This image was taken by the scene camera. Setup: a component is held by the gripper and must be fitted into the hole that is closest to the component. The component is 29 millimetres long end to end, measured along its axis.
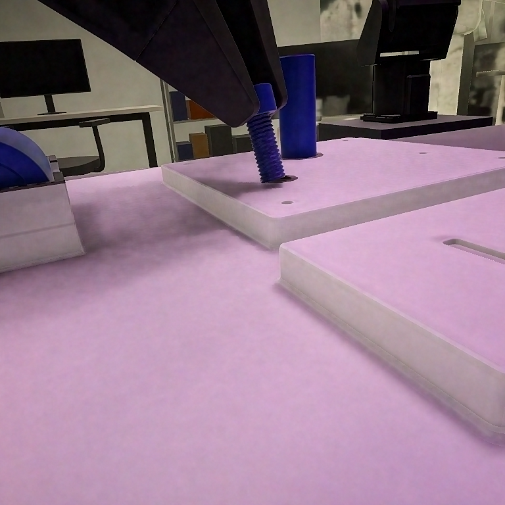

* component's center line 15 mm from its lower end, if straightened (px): (271, 131)
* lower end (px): (273, 179)
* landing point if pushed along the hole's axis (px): (274, 185)
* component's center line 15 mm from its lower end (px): (262, 133)

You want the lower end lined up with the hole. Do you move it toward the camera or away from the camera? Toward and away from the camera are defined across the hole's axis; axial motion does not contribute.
away
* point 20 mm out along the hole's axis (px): (276, 118)
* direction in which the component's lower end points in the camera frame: [0.26, 0.94, 0.22]
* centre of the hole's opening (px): (279, 178)
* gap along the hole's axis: 0.18 cm

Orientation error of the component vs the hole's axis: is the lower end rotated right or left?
right

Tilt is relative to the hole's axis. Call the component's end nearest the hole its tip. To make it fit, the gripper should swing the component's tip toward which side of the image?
Left

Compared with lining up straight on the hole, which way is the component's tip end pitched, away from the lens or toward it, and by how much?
Toward the lens, 8°

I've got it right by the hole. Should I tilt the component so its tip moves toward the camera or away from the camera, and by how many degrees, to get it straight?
Tip away from the camera, 8°
